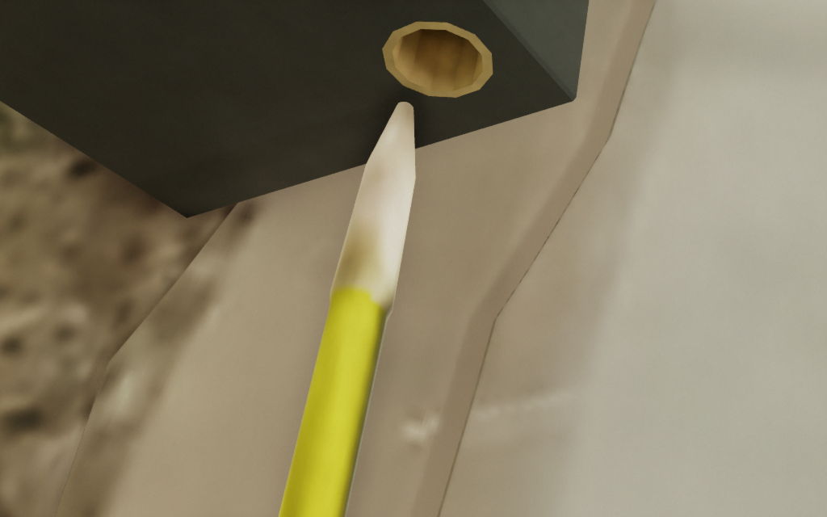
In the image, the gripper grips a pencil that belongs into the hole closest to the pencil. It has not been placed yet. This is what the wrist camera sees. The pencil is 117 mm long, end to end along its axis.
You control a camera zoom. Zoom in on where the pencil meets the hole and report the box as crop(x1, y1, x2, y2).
crop(150, 0, 650, 500)
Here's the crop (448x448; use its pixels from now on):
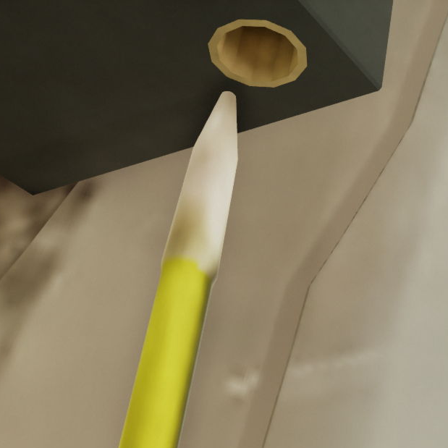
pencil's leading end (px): [228, 95]
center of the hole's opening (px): [257, 55]
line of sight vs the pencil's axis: 55 degrees
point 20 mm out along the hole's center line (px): [223, 207]
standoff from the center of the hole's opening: 0.1 cm
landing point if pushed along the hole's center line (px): [229, 90]
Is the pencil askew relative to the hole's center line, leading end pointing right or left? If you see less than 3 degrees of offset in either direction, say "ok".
ok
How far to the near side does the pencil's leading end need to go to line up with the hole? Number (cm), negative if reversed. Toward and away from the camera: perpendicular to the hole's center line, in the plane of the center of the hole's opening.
+0.8
